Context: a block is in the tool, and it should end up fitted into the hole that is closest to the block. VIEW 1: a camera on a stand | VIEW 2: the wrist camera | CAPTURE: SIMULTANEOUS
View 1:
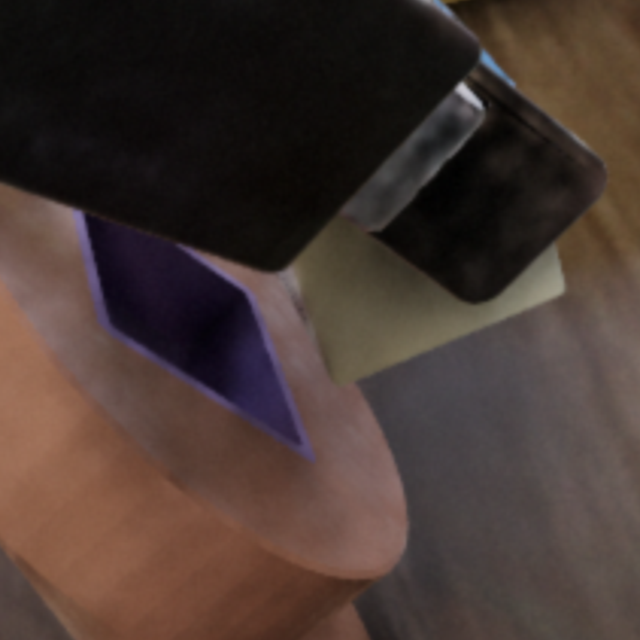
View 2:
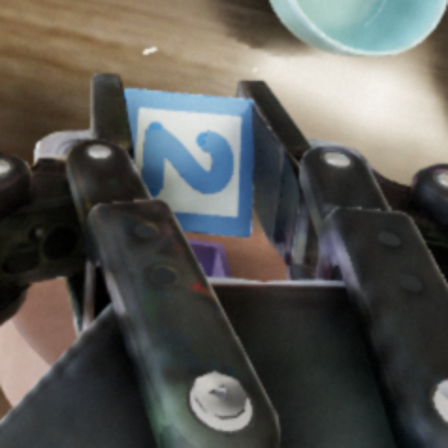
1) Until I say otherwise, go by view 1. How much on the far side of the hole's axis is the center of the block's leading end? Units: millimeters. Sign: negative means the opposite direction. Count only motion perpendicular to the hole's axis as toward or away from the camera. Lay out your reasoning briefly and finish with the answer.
View 1: leading end at (266, 229), hole at (185, 307)
View 2: leading end at (172, 226), hole at (163, 278)
Let g be the gap along the axis, d the offset away from view 1's camera, and s the offset downward in view 1
s ≈ -0.1 mm
In view 1 it looks 13.9 mm out along the axis: 0.94 g + 0.34 d = 13.9
In view 2 it looks -0.4 mm across the axis (right is positive): -0.92 d + 0.39 s = -0.4
Solving: g = 14.6 mm, d = 0.4 mm
So: +0.4
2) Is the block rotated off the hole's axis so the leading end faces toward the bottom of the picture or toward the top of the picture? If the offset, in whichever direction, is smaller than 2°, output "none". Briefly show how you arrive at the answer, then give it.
Leading end at (266, 229)
10 mm back along its center line: (342, 198)
If it were straight, that would be at (324, 174)
The difference has a component of 29.5 px toward the bottom of the picture
At about 8.23 px/mm, that's 29.5 / 8.23 = 3.6 mm
Its tail end leans asin(3.6 / 10) = 21° that way, so its leading end points toward the top of the picture
So: Up
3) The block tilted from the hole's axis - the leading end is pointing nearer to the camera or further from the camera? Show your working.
If it were straight, the block would be seen about 74° from end-on
It's seen about 94° from end-on
Its tail end leans 94 - 74 = 20° further from the camera, so its leading end points nearer to the camera
So: Nearer
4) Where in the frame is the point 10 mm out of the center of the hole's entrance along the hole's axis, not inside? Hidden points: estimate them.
(240, 255)
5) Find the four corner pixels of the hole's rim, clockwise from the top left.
(71, 172), (246, 293), (305, 449), (110, 325)
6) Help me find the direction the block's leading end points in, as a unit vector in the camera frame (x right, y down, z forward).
[-0.92, 0.38, 0.04]
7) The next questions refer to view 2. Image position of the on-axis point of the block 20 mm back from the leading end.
(177, 141)
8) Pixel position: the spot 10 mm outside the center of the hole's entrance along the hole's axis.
(170, 243)
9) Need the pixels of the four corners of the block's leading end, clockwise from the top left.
(105, 215), (220, 225), (252, 239), (114, 226)
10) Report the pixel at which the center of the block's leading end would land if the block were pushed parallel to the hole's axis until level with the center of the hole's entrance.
(162, 278)
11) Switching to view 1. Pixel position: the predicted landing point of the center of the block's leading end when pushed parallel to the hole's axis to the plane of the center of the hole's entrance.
(185, 306)
